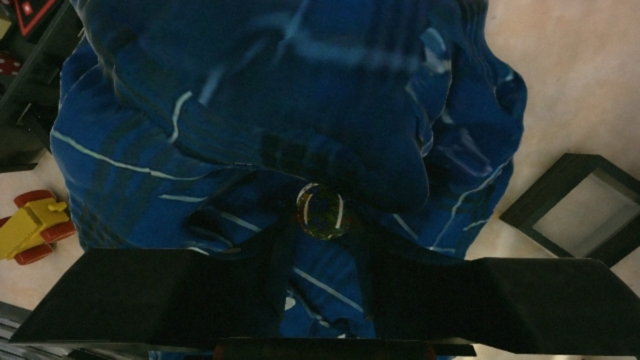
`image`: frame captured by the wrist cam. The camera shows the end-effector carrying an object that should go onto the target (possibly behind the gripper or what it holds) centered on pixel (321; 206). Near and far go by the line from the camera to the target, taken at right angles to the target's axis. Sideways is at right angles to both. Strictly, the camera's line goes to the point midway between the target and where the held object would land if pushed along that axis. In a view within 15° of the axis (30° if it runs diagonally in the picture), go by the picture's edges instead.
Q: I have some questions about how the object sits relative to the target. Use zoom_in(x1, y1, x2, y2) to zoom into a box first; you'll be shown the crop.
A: zoom_in(260, 140, 380, 260)
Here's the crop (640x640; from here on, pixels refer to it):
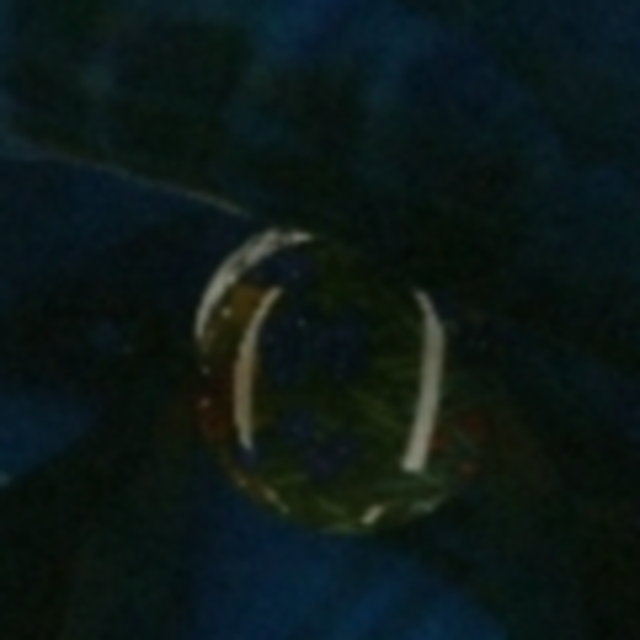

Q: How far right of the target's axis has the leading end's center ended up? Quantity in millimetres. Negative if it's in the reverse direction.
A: +4.4

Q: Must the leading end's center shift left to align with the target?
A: Yes

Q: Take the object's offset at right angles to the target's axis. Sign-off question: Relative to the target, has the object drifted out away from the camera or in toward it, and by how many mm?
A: In toward the camera, 1.8 mm
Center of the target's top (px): (327, 352)
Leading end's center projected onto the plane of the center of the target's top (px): (358, 354)
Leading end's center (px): (347, 383)
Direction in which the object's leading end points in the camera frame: [0.02, -0.20, 0.98]

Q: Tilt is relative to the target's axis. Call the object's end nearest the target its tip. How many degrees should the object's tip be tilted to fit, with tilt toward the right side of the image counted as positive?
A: 7.1°

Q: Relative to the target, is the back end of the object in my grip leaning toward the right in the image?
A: Yes
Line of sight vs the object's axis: 20.6 deg
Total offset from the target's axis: 4.7 mm
